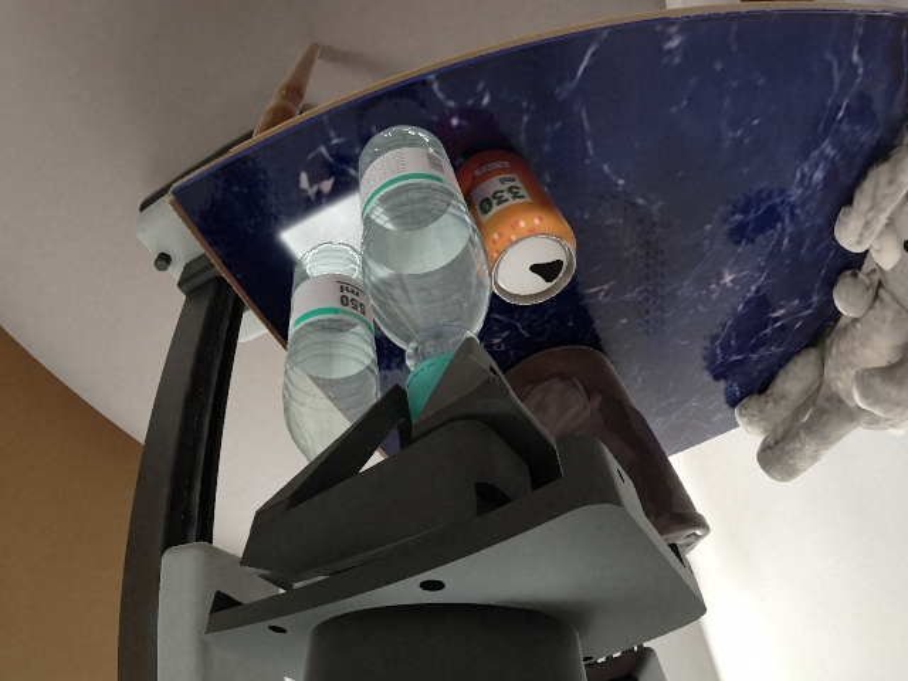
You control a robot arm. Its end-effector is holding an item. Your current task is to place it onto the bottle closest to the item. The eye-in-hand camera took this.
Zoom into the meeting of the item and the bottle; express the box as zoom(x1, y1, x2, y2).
zoom(330, 200, 560, 430)
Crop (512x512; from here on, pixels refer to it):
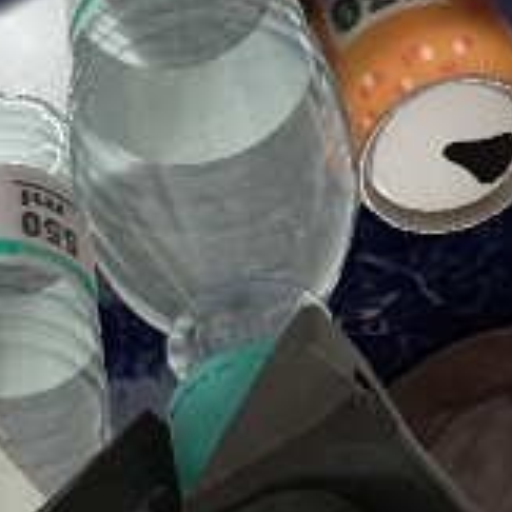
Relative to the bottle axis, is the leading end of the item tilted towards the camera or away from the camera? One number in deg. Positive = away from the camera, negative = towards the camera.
1
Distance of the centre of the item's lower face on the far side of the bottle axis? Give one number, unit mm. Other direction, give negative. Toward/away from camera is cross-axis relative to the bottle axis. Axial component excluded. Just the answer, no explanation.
-13.2
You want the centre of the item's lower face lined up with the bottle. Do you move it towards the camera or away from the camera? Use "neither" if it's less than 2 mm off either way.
Away
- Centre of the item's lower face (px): (262, 404)
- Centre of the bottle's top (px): (251, 345)
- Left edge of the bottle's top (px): (168, 363)
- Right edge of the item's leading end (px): (355, 383)
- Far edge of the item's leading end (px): (273, 457)
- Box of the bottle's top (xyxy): [167, 285, 334, 399]
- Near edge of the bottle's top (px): (239, 287)
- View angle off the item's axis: 52°
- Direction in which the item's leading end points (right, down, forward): [-0.18, -0.71, 0.68]
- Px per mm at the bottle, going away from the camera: 3.4
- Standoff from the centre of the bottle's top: 24.2 mm
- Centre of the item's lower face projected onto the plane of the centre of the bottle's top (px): (239, 299)
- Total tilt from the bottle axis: 1°
